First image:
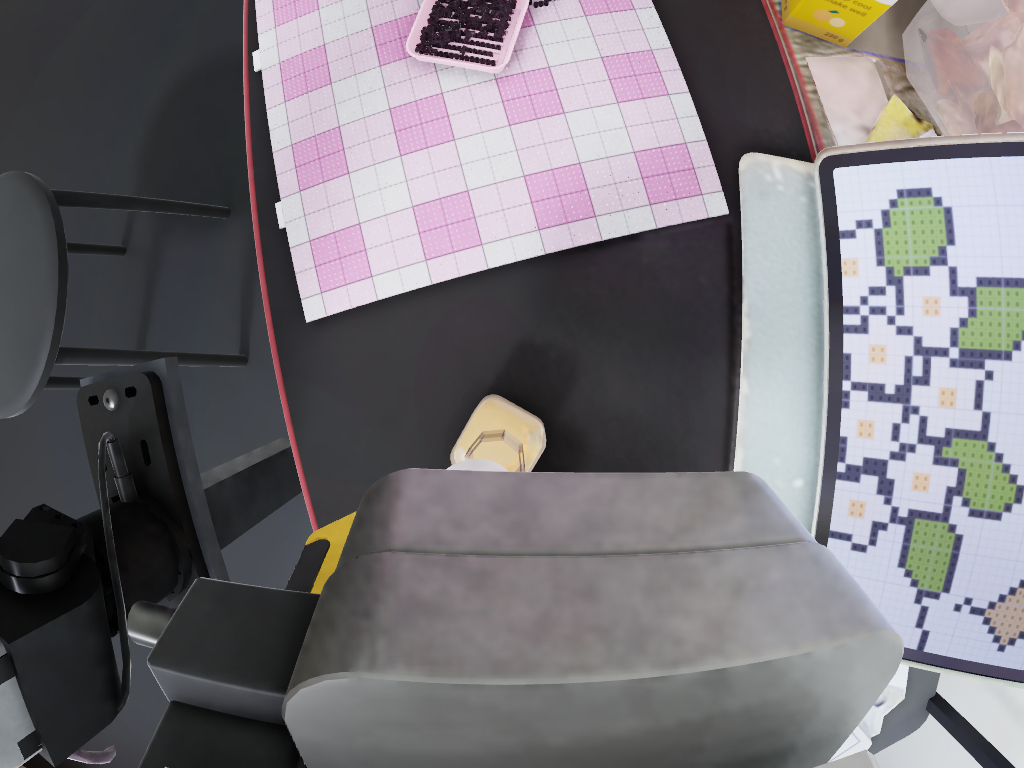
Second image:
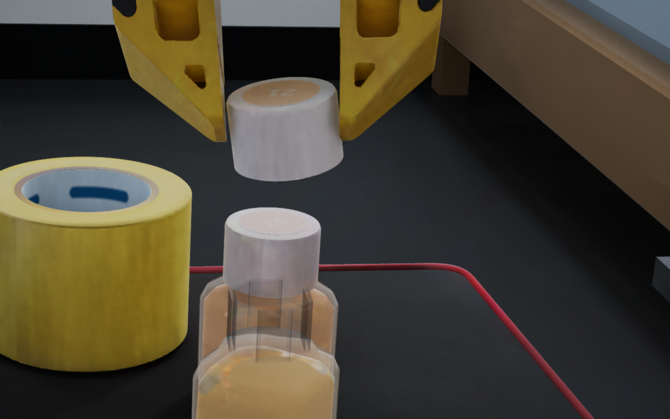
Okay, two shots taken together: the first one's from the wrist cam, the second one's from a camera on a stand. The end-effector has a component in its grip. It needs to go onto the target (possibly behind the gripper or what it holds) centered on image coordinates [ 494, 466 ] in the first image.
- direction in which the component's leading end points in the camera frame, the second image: [0.09, 0.92, 0.38]
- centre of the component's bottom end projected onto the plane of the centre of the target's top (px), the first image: (486, 472)
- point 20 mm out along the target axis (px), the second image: (274, 223)
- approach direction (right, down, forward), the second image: [-0.06, 0.94, 0.34]
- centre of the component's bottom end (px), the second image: (289, 161)
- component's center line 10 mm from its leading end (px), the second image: (284, 125)
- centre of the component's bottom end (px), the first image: (476, 504)
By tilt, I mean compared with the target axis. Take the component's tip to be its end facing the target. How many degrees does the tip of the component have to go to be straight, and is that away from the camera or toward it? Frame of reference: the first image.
5°, toward the camera
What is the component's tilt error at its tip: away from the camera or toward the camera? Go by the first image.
The tip is off by 5° away from the camera.
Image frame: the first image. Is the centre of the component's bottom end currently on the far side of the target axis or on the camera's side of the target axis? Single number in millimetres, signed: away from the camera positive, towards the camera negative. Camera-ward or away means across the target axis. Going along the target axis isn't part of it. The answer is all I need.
3.2
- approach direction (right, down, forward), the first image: [0.04, -0.10, 0.99]
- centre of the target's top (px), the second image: (270, 294)
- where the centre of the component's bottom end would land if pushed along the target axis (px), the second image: (281, 291)
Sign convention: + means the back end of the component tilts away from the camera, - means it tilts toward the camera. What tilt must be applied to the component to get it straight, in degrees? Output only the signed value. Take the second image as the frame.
+3
